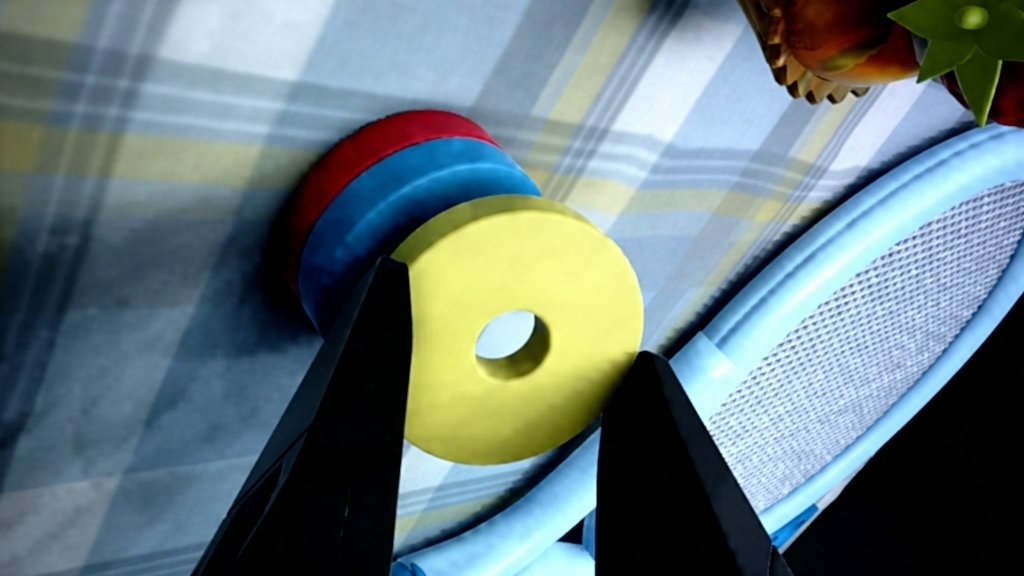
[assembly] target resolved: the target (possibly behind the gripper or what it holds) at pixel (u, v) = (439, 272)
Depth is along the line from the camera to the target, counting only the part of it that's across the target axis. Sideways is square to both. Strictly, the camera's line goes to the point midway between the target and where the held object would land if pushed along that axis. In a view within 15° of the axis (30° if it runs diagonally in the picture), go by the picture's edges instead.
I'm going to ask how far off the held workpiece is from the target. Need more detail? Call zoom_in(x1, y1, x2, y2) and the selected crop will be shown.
zoom_in(220, 30, 710, 520)
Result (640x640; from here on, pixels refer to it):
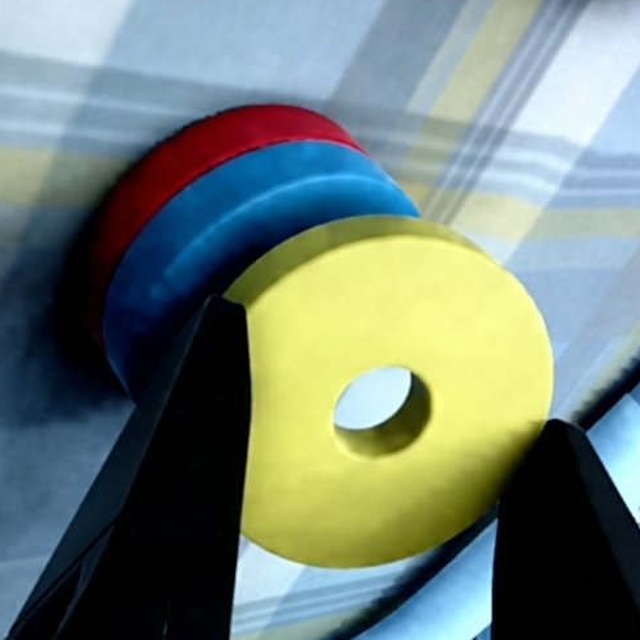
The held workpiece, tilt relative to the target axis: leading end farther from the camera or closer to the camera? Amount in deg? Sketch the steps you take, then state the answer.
If it were straight, the held workpiece would be seen about 58° from end-on
It's seen about 33° from end-on
Its tail end leans 58 - 33 = 25° closer to the camera, so its leading end points farther from the camera
So: 25 degrees farther
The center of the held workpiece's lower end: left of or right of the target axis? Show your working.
Leading end at [362, 383], target at [286, 317]
Gap along the axis ≈ 14.8 mm
Pushed straight on, it lands at [302, 307]
Its miss has a component of 18.8 px right
Scale that way ≈ 7.76 px/mm
Offset = 18.8 / 7.76 = 2.4 mm
So: right
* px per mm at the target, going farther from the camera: 4.6
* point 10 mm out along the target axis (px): [325, 368]
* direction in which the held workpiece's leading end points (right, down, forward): [-0.31, -0.41, 0.86]
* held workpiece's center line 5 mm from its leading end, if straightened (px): [384, 411]
